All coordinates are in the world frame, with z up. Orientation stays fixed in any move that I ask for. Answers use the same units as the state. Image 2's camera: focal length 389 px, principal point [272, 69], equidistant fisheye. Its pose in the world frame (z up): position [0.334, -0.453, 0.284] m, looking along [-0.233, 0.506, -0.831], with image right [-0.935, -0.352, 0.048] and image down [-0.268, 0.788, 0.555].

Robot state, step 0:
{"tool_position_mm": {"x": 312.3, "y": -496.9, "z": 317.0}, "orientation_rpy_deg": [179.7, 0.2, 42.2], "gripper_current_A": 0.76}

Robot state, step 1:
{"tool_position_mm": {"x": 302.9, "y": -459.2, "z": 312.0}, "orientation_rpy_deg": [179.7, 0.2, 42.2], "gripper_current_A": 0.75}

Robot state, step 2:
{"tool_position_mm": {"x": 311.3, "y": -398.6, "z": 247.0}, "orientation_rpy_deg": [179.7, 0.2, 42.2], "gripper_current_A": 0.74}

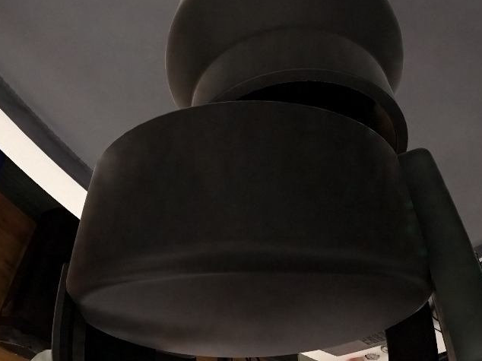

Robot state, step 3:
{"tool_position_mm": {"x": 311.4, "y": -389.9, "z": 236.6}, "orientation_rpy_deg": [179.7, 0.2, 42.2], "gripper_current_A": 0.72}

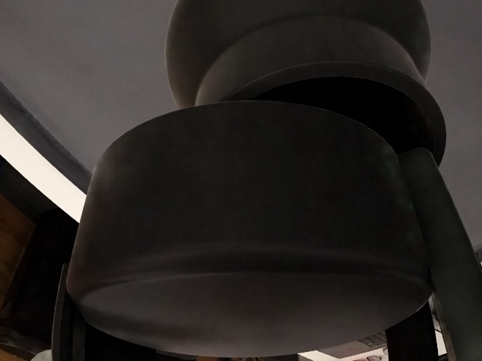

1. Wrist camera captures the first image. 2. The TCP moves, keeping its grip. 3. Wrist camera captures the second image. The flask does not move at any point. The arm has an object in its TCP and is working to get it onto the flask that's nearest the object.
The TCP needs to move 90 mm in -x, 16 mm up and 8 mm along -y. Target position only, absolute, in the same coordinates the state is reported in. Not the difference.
{"x": 221.4, "y": -397.9, "z": 252.6}

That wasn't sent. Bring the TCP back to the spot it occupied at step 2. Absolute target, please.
{"x": 311.3, "y": -398.6, "z": 247.0}

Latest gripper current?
0.72 A
